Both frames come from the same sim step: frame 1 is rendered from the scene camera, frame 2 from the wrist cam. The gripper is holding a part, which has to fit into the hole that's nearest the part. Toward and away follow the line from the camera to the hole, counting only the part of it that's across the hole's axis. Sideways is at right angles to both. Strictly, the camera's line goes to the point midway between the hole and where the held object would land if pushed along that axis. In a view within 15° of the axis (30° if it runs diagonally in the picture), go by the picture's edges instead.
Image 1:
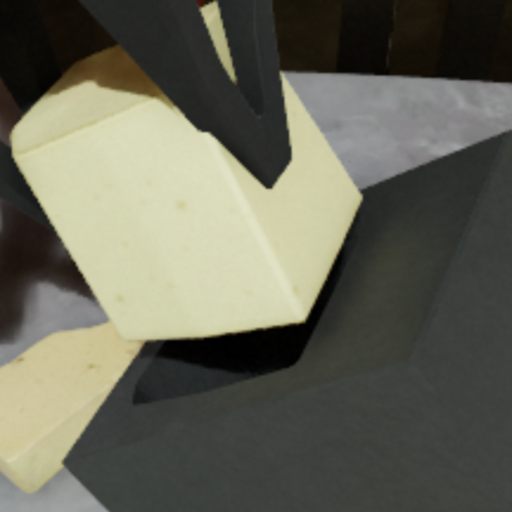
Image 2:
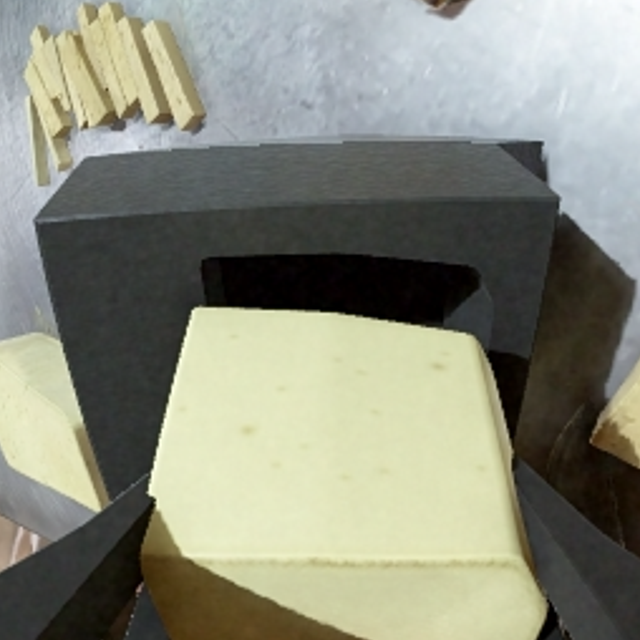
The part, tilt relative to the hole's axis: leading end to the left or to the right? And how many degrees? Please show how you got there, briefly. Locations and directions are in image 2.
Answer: Leading end at (346, 407)
50 mm back along its center line: (339, 601)
If it were straight, that would be at (390, 601)
The difference has a component of 48.5 px to the left
At about 6.31 px/mm, that's 48.5 / 6.31 = 7.7 mm
Its tail end leans asin(7.7 / 50) = 9° that way, so its leading end points to the right
Answer: 9° right
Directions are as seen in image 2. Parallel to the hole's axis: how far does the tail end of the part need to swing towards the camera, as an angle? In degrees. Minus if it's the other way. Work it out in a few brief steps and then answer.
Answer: If it were straight, the part would be seen about 40° from end-on
It's seen about 38° from end-on
Its tail end leans 40 - 38 = 2° nearer to the camera, so its leading end points further from the camera
Answer: -2
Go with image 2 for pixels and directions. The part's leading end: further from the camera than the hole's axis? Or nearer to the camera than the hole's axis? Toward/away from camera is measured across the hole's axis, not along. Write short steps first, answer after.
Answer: Image 2: leading end at (346, 407), hole at (354, 353)
Image 1: leading end at (234, 277), hole at (236, 328)
Let g be the gap along the axis, d the offset away from image 2's camera, and s the offset to the right in image 2
s ≈ -4.4 mm
In image 2 it looks 11.0 mm out along the axis: 0.58 g + 0.82 d + 0.02 s = 11.0
In image 1 it looks 10.0 mm out along the axis: 0.94 g + 0.29 d + 0.19 s = 10.0
Solving: g = 9.4 mm, d = 6.9 mm
Answer: further
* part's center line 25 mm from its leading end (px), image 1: (185, 195)
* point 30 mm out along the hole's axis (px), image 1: (162, 235)
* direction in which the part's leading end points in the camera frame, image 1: [0.42, 0.72, 0.55]
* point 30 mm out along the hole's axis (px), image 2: (378, 444)
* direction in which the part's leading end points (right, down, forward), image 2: [-0.02, -0.50, 0.87]
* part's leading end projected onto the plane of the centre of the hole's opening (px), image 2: (341, 381)
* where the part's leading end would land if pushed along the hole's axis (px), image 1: (256, 306)
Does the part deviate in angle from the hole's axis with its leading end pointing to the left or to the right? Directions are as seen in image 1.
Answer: left
